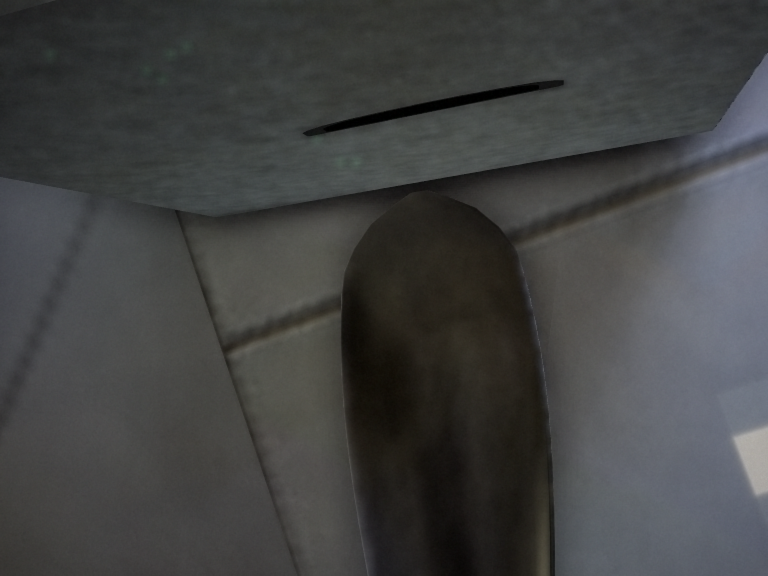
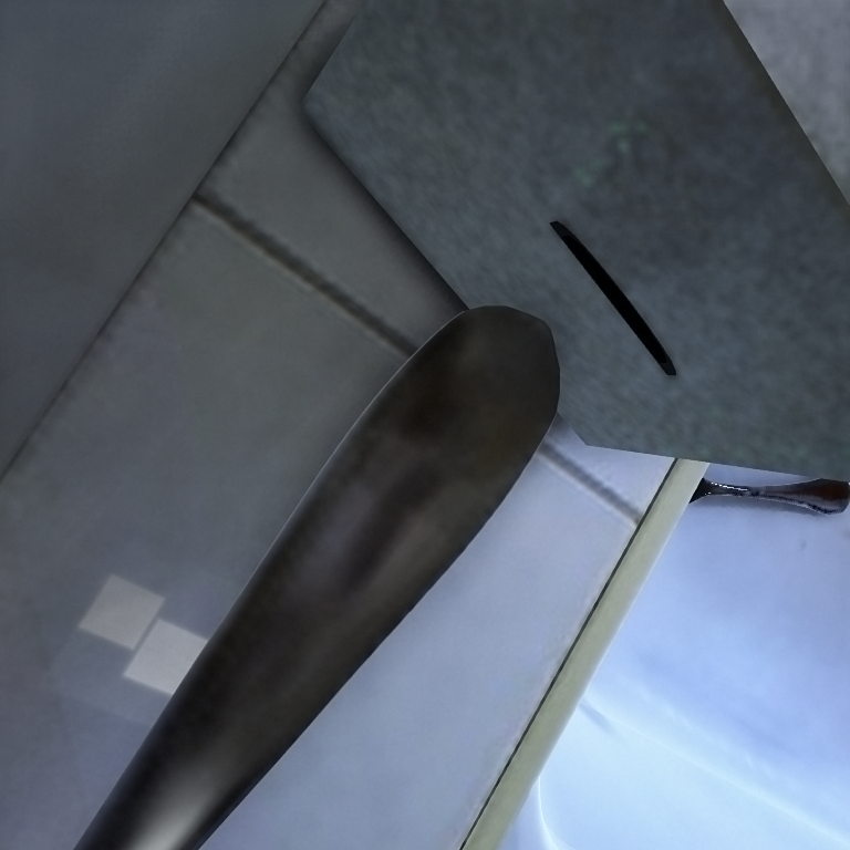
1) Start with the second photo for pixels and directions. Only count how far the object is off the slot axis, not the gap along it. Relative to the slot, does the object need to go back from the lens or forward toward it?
Forward toward the lens, 4.8 mm.

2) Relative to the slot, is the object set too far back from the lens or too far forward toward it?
Too far back from the lens, 4.8 mm.

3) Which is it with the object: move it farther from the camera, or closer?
Move it closer to the camera, 4.8 mm.

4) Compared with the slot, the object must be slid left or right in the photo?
Right

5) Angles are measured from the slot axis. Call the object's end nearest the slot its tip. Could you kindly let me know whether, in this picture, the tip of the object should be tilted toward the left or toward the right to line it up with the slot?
The tip should be tilted toward the right.

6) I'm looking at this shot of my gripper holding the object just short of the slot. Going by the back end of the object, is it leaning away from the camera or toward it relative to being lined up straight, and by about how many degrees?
Toward the camera, 7°

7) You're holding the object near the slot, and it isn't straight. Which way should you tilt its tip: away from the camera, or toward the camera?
toward

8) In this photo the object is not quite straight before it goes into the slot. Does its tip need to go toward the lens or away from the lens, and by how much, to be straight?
Toward the lens, 7°
